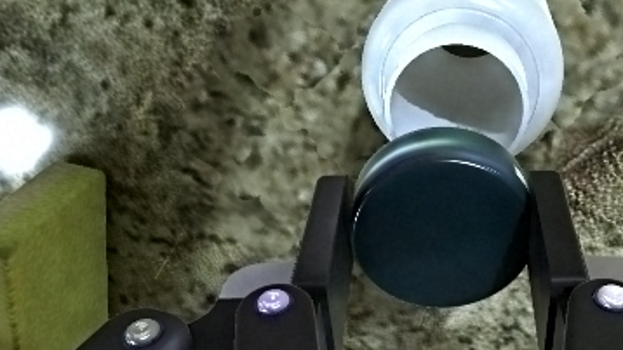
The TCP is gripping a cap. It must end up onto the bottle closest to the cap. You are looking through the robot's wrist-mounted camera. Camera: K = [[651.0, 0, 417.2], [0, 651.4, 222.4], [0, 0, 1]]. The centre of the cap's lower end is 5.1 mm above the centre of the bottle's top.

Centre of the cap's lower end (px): [441, 205]
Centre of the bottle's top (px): [455, 111]
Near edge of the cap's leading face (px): [453, 125]
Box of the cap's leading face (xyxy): [352, 125, 529, 274]
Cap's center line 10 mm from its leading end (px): [442, 230]
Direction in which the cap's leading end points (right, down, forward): [-0.01, -0.56, 0.83]
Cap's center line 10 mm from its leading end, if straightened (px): [437, 227]
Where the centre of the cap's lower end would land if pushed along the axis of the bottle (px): [442, 195]

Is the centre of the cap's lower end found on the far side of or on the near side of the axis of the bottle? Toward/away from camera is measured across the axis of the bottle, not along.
Far side

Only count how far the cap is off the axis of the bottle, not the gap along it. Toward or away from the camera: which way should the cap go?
Toward the camera

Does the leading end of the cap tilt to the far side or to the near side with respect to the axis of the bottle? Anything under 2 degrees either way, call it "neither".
Near side

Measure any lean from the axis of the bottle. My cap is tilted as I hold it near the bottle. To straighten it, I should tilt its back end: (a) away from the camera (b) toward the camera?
b

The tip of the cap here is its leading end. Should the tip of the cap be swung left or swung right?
It should be swung right.
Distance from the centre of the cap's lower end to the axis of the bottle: 21.0 mm
